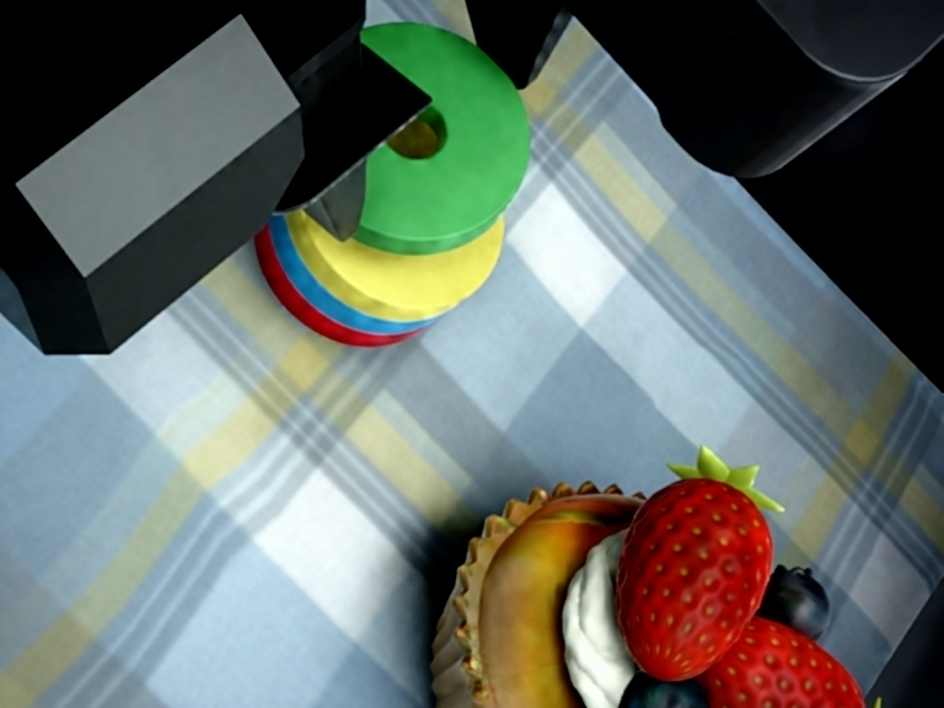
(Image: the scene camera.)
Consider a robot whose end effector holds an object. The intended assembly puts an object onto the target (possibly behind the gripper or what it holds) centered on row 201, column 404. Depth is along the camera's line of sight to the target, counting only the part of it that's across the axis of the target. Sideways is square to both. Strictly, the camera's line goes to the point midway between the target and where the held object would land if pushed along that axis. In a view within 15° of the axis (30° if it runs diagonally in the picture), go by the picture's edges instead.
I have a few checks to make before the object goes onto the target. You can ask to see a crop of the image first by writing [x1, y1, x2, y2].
[120, 0, 660, 540]
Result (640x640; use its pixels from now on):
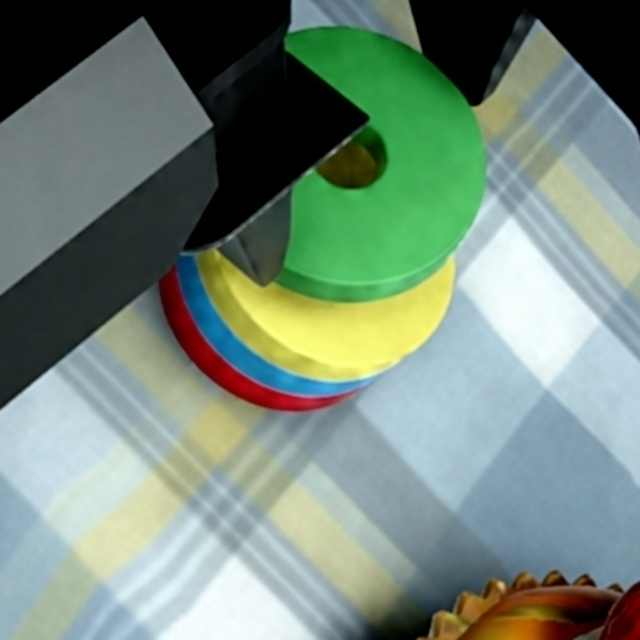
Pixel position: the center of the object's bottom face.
(339, 174)
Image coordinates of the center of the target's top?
(336, 238)
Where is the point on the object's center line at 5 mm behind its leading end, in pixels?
(345, 160)
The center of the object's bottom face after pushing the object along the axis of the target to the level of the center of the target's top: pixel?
(308, 203)
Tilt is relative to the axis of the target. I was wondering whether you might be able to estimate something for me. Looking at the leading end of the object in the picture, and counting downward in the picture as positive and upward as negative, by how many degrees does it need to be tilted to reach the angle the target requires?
-10°
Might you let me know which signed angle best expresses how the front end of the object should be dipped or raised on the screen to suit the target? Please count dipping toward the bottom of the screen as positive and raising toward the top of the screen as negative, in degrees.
-10°
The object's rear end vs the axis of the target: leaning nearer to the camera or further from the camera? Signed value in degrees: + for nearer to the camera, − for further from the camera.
11
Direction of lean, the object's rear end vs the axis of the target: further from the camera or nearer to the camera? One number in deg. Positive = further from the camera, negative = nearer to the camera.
-11
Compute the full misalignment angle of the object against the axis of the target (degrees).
15°
